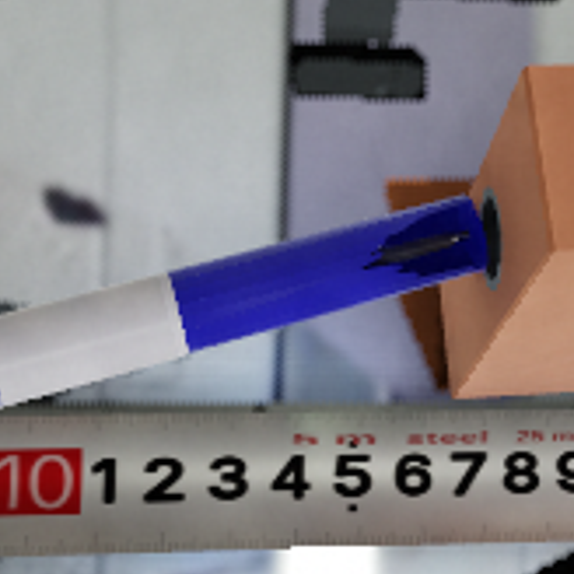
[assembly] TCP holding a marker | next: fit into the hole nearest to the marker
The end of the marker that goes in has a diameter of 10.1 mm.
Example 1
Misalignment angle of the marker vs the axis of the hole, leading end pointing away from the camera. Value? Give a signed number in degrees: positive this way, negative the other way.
6
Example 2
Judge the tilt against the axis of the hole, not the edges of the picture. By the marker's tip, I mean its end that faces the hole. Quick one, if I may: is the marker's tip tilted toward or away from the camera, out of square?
Away
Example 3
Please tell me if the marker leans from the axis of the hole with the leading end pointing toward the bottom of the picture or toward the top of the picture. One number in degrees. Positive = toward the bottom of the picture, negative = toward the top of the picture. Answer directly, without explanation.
-13
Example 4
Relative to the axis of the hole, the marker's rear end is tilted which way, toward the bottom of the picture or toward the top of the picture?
Down
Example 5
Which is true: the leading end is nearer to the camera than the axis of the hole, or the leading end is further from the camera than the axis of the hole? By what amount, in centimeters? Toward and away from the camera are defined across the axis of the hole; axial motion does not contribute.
Nearer, 0.1 cm
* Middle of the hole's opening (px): [490, 238]
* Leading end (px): [472, 232]
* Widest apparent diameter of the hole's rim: 84 px
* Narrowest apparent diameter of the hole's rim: 18 px
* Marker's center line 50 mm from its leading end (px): [79, 339]
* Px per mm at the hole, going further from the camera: 1.7
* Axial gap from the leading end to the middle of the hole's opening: 0.3 cm
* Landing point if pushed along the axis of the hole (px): [492, 231]
